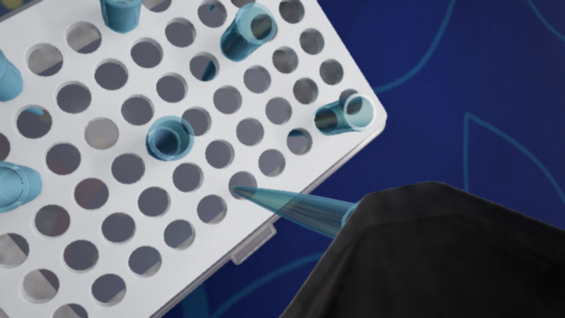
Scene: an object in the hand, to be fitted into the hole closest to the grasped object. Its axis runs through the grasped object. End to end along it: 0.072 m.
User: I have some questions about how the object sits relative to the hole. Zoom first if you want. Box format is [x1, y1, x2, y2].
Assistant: [200, 140, 330, 270]
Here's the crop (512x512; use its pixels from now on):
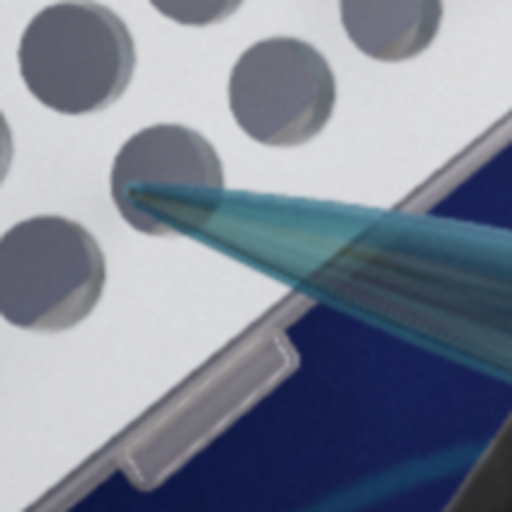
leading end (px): x=132, y=192
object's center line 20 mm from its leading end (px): x=272, y=234
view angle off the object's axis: 25 degrees
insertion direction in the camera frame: [-0.35, 0.04, 0.93]
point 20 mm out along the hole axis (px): x=259, y=185
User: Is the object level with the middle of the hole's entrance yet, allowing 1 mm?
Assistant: yes
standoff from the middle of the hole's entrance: 0.2 mm
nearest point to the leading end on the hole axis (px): x=167, y=181
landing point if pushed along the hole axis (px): x=131, y=192
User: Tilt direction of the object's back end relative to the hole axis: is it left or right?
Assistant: right
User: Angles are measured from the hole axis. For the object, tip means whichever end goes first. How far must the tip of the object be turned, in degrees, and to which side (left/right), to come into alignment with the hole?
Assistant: 10 degrees, right
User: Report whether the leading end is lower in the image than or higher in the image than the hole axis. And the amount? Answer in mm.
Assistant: lower, 0.8 mm
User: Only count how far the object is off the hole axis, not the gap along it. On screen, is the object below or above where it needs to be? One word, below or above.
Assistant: below
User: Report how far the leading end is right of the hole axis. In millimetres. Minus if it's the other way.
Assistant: -2.5
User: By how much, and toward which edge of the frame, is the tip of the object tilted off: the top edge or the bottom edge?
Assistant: 6° toward the top edge
